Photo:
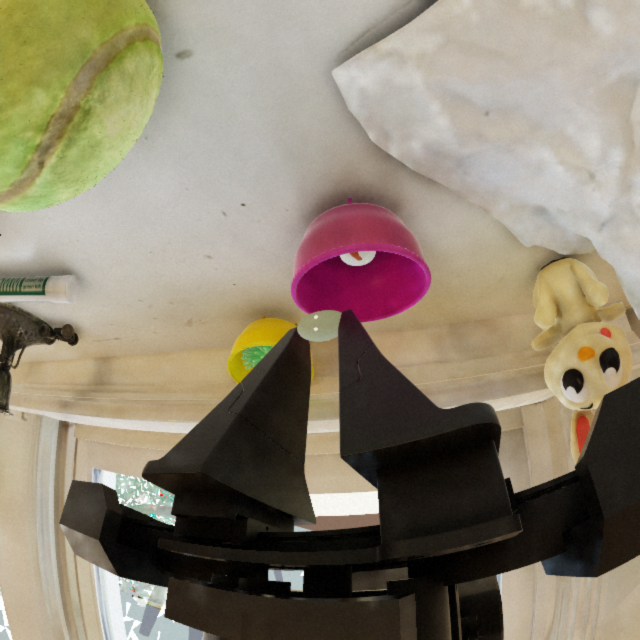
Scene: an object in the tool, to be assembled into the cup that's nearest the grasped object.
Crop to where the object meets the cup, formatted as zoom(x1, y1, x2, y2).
zoom(150, 120, 510, 480)
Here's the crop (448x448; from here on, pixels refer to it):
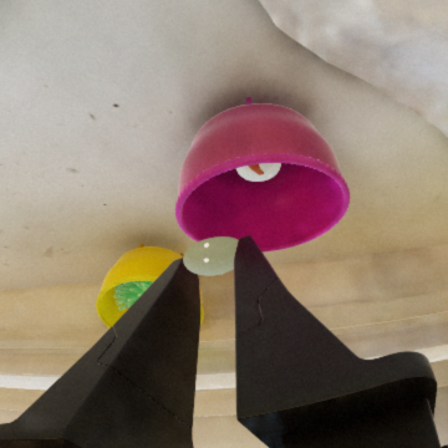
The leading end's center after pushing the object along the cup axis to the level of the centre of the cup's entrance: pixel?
(211, 217)
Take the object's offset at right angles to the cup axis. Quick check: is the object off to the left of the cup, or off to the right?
It's off to the left.
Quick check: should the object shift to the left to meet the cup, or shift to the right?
It should shift to the right.
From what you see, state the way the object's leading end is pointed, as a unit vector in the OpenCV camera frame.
[-0.17, -0.89, 0.41]
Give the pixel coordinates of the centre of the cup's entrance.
(263, 215)
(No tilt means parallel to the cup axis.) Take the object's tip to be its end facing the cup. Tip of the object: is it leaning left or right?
Left.
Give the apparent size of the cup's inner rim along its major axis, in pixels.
163
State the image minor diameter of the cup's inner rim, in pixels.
86
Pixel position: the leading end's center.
(213, 247)
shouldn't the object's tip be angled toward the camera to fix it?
no
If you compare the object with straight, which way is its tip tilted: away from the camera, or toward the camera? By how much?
Toward the camera, 2 degrees
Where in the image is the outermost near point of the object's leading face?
(210, 234)
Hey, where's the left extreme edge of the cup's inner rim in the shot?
(182, 221)
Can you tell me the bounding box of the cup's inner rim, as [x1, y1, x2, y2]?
[181, 164, 343, 251]
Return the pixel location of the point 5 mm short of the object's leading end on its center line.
(215, 262)
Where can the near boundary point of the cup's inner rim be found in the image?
(265, 164)
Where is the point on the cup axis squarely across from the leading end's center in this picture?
(267, 244)
